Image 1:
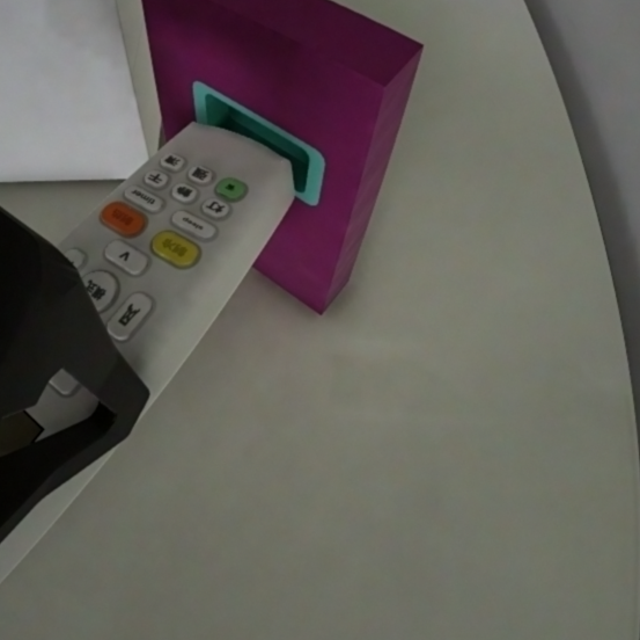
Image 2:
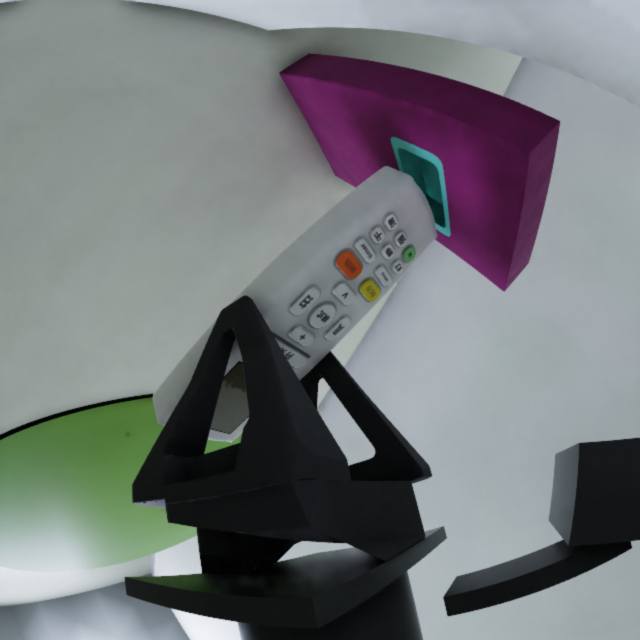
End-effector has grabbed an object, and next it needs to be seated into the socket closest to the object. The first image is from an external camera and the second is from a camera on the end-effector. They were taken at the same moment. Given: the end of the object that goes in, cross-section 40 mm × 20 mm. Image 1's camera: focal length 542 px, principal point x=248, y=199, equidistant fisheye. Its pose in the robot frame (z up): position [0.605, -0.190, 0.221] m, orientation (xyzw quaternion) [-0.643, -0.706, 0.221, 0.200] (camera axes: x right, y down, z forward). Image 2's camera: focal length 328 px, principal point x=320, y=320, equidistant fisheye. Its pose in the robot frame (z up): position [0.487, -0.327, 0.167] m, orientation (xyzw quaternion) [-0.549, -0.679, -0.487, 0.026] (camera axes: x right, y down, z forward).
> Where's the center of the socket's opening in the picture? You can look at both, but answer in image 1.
x=254, y=143

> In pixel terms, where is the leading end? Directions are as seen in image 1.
x=247, y=154

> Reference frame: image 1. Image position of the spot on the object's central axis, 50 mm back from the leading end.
x=145, y=269

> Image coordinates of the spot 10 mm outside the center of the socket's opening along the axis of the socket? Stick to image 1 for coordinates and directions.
x=234, y=161

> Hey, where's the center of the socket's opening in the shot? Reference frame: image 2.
x=423, y=189

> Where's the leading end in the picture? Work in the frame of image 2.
x=416, y=198

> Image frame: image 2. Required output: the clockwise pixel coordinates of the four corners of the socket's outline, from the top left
x=396, y=145, x=437, y=165, x=446, y=230, x=413, y=208

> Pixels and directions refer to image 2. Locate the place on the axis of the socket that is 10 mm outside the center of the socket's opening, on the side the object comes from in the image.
x=408, y=203

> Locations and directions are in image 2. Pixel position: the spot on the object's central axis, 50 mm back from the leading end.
x=336, y=276

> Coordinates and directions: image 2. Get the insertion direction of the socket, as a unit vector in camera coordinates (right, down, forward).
[0.73, -0.68, -0.03]

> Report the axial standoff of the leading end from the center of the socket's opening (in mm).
5 mm

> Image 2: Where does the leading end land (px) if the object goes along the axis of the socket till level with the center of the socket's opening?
x=424, y=191

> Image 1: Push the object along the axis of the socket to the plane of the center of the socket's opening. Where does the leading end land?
x=257, y=144

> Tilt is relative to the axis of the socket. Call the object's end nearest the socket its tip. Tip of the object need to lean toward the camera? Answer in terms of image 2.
No

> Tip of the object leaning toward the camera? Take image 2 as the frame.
Yes

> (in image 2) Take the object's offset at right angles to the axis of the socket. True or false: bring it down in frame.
False

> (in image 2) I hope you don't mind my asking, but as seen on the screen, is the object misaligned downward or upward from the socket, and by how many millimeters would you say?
Downward, 1 mm

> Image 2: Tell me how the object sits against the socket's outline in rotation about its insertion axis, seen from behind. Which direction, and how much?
Counterclockwise, 9.5 degrees

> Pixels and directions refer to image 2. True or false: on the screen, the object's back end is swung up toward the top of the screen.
False

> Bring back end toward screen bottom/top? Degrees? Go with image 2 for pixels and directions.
Toward screen top, 1.6°

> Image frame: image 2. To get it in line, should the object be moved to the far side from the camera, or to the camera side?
To the camera side, 1 mm.

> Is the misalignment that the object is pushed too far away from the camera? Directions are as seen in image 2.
Yes

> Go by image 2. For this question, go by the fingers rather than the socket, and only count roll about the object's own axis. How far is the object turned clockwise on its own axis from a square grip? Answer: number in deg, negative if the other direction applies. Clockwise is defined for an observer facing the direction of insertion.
1.1
